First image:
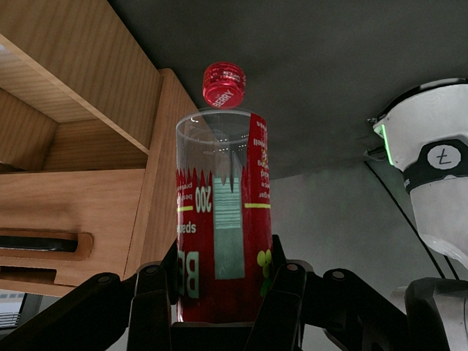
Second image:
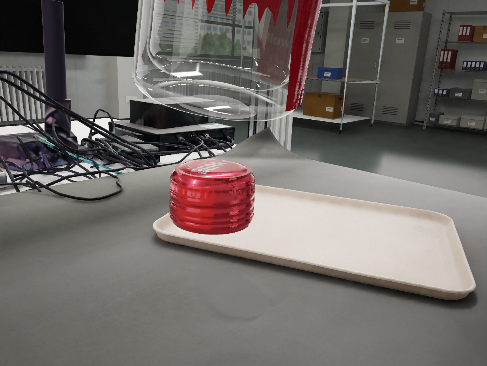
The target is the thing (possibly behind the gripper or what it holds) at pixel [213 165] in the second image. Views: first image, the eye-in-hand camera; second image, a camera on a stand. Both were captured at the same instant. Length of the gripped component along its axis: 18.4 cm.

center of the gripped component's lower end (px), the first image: (221, 123)
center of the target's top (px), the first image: (223, 99)
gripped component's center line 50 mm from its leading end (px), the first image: (223, 205)
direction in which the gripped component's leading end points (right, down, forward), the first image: [-0.04, -0.98, 0.19]
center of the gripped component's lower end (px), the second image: (216, 98)
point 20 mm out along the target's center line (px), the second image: (215, 103)
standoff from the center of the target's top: 21.0 mm
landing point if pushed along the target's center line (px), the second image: (214, 161)
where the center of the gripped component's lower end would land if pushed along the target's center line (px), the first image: (223, 94)
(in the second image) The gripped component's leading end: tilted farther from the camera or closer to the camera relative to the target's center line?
farther
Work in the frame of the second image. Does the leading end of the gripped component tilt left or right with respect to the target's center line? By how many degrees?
left, 6 deg
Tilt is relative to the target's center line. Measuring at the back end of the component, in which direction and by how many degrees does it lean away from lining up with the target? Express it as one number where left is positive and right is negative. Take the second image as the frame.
-6°
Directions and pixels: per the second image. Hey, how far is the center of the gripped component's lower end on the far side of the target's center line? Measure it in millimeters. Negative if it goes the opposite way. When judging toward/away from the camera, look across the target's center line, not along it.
5.0
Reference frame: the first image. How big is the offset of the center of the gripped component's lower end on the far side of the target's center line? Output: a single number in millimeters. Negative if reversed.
-5.0
